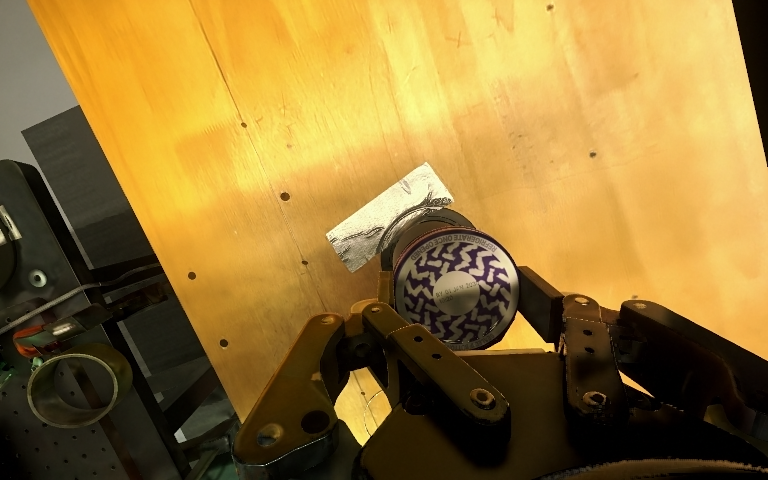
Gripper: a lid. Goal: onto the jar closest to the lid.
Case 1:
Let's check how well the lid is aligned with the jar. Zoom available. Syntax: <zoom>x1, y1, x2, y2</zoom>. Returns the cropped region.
<zoom>290, 150, 580, 440</zoom>
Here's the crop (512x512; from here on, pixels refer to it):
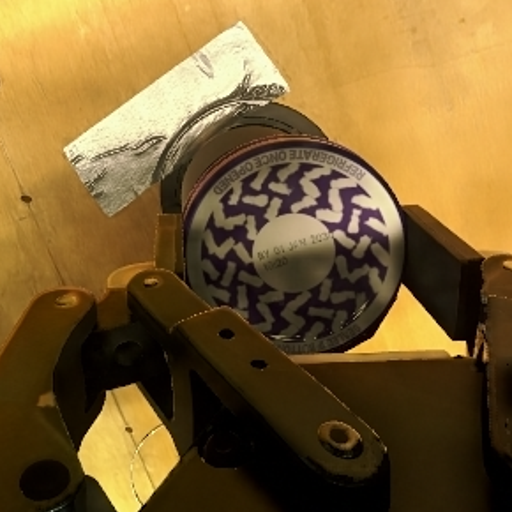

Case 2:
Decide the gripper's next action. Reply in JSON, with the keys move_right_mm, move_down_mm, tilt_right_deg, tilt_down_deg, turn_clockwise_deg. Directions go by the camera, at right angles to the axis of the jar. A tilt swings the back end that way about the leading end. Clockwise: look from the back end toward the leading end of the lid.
{"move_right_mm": 10.1, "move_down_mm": 16.2, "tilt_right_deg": 0, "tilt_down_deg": -1, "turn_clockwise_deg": 0}
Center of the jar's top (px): (308, 278)
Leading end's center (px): (287, 244)
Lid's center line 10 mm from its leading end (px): (295, 255)
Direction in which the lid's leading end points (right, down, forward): [0.02, -0.17, 0.99]
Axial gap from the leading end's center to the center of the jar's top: 0.014 m
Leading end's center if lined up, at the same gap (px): (319, 295)
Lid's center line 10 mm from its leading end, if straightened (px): (294, 254)
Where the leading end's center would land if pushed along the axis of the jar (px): (279, 231)
